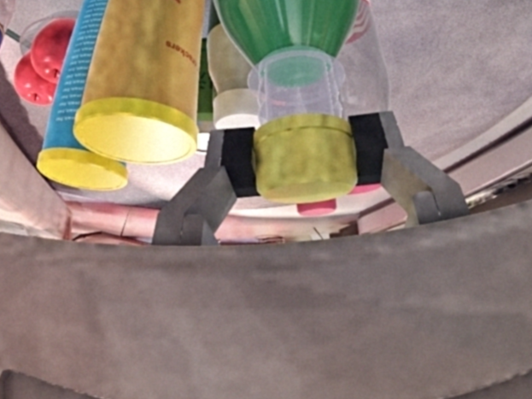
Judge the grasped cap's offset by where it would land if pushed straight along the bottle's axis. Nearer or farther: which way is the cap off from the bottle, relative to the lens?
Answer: Farther
